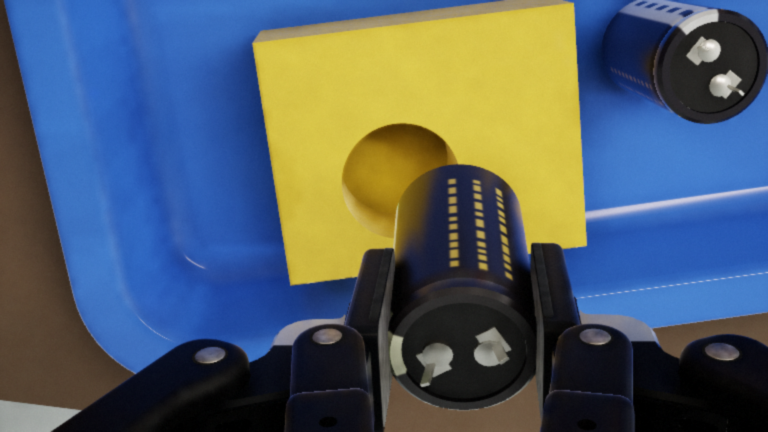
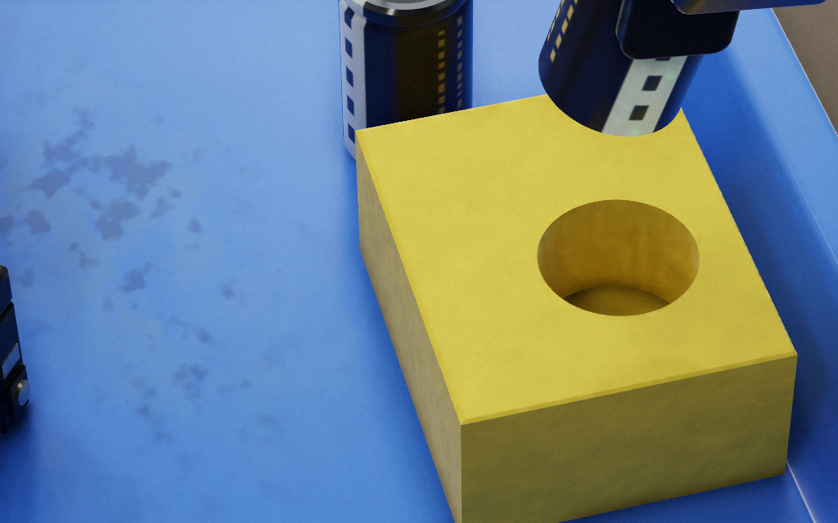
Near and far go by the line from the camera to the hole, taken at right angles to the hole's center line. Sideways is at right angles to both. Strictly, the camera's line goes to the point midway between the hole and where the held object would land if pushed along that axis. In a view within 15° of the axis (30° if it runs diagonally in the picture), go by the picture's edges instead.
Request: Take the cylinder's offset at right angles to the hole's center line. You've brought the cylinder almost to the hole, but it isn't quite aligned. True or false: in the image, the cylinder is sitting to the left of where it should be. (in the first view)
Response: False

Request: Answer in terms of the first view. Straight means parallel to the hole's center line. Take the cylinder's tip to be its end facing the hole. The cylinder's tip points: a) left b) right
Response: b

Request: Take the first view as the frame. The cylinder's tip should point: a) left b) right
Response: a

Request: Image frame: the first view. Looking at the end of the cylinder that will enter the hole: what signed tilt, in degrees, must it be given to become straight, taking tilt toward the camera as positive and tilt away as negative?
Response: -10°

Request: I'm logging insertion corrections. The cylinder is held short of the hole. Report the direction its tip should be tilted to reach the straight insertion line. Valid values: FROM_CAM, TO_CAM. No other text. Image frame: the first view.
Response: FROM_CAM

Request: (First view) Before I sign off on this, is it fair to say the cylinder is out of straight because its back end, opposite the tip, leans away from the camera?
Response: Yes
